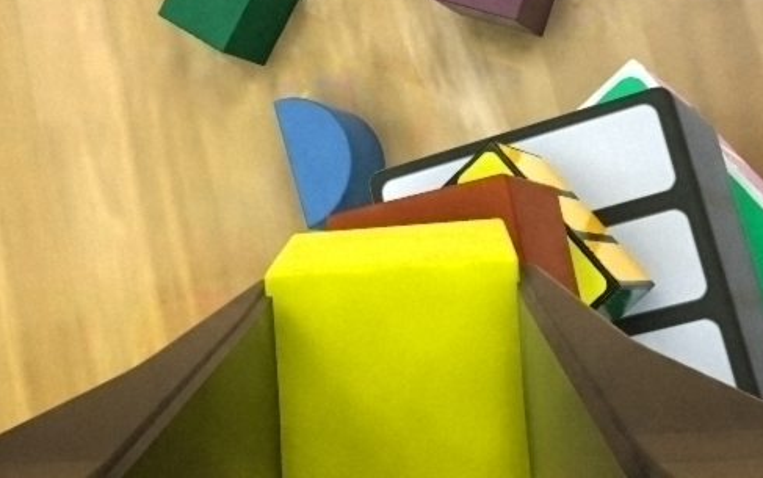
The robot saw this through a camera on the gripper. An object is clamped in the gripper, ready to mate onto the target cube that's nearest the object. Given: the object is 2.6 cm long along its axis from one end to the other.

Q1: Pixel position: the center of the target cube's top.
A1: (430, 293)

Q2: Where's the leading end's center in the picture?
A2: (405, 330)

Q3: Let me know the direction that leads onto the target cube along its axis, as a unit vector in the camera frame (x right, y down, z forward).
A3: [0.39, 0.13, 0.91]

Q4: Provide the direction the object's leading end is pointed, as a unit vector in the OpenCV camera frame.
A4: [0.05, -0.05, 1.00]

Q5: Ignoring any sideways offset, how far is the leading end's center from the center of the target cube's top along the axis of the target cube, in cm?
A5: 0.72 cm

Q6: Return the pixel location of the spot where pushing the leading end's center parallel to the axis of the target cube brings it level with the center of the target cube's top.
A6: (426, 328)

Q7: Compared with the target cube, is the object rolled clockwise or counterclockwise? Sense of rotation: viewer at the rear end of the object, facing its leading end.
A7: Clockwise

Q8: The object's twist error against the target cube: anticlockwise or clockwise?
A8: The twist error is clockwise.

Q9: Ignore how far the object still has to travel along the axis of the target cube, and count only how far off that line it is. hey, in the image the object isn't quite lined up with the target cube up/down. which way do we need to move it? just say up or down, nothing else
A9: up

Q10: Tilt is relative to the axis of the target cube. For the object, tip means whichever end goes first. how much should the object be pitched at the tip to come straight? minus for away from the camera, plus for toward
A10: +19°

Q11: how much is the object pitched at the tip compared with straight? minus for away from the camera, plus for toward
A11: -19°

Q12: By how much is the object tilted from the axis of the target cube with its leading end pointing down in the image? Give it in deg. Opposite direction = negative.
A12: -12

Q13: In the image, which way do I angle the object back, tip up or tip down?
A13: Tip down

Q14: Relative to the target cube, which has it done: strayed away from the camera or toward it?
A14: away

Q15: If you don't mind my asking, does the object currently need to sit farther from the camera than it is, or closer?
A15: closer
